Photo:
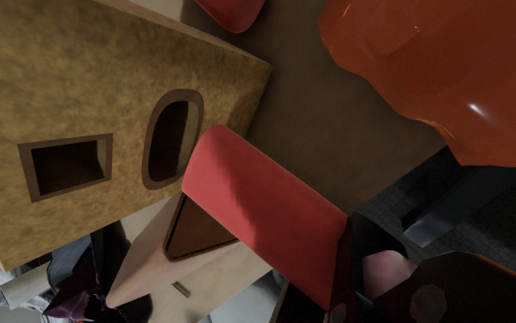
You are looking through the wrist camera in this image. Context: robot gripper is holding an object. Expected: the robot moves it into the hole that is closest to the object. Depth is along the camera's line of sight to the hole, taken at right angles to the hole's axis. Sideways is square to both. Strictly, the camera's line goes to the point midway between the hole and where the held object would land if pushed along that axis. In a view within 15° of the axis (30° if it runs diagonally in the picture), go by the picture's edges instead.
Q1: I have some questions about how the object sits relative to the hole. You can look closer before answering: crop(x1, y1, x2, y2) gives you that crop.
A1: crop(70, 3, 390, 323)
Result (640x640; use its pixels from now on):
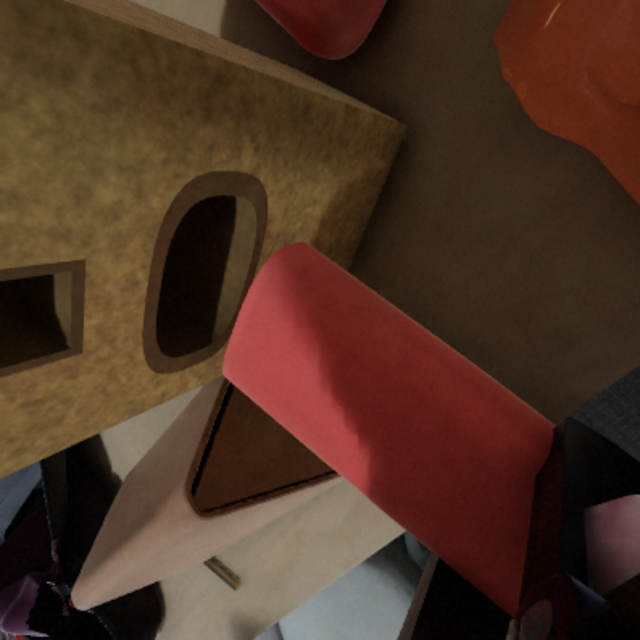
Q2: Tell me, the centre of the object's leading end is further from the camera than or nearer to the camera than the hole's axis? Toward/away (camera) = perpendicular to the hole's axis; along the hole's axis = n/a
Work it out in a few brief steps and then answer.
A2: Leading end at x=266, y=313, hole at x=208, y=282
Gap along the axis ≈ 9.8 mm
Pushed straight in, it lands at x=239, y=292
Its miss has a component of 29.2 px further from the camera
Scale that way ≈ 2.65 px/mm
Offset = 29.2 / 2.65 = 11.0 mm
Answer: further
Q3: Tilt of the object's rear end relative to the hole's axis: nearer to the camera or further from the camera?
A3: further
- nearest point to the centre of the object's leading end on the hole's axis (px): x=237, y=306
